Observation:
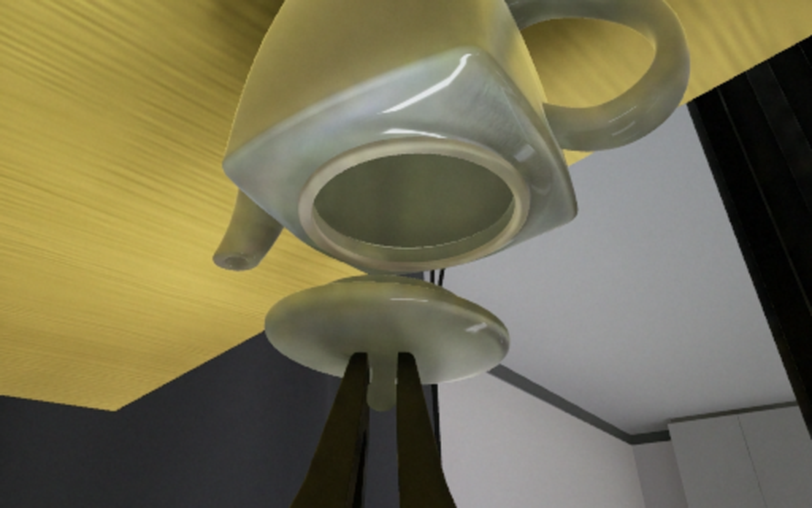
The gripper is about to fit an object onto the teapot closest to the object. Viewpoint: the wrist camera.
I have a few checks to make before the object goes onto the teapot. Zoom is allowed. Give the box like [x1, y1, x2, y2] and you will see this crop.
[170, 40, 610, 480]
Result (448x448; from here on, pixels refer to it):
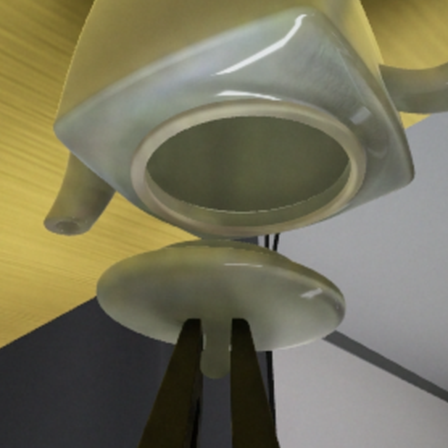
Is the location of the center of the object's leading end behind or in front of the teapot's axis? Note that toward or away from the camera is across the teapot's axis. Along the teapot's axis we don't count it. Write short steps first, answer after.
Leading end at x=223, y=276, teapot at x=248, y=183
Gap along the axis ≈ 9.2 mm
Pushed straight on, it lands at x=223, y=242
Its miss has a component of 57.6 px away from the viewer
Scale that way ≈ 2.19 px/mm
Offset = 57.6 / 2.19 = 26.3 mm
Answer: behind
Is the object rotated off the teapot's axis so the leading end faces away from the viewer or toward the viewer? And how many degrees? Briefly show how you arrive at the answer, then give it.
If it were straight, the object would be seen about 66° from end-on
It's seen about 66° from end-on
Its tail end leans 66 - 66 = 0°
Answer: 0°
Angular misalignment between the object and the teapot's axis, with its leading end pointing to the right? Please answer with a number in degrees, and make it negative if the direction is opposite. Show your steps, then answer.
Leading end at x=223, y=276
20 mm back along its center line: x=216, y=359
If it were straight, that would be at x=224, y=360
The difference has a component of 8.4 px to the left
At about 4.52 px/mm, that's 8.4 / 4.52 = 1.9 mm
Its tail end leans asin(1.9 / 20) = 5° that way, so its leading end points to the right
Answer: 5
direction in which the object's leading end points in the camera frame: [0.07, -0.86, 0.50]
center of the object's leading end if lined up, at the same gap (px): x=250, y=222
